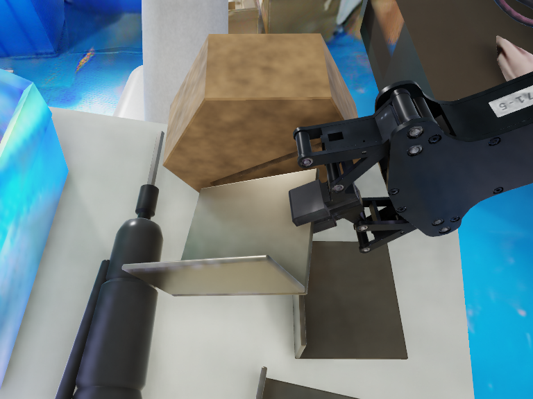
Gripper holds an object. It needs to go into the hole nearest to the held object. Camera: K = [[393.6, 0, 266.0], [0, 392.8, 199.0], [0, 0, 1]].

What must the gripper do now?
Tilt the object's tail end 11 degrees right, pivoting on its leading end. Shift the object 7 mm right. Then guide it straight in.

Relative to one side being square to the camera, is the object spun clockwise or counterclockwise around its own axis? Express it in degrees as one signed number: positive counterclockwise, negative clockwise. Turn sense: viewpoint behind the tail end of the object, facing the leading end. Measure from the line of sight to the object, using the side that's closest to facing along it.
36
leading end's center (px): [255, 179]
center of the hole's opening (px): [266, 164]
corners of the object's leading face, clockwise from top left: [201, 187], [316, 167], [318, 170], [204, 190]
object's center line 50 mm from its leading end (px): [240, 258]
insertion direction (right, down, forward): [-0.04, -0.85, 0.53]
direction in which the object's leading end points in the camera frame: [0.15, -0.85, 0.50]
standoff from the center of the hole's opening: 11 mm
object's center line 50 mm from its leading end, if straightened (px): [257, 258]
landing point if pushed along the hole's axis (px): [255, 164]
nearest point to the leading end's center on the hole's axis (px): [266, 179]
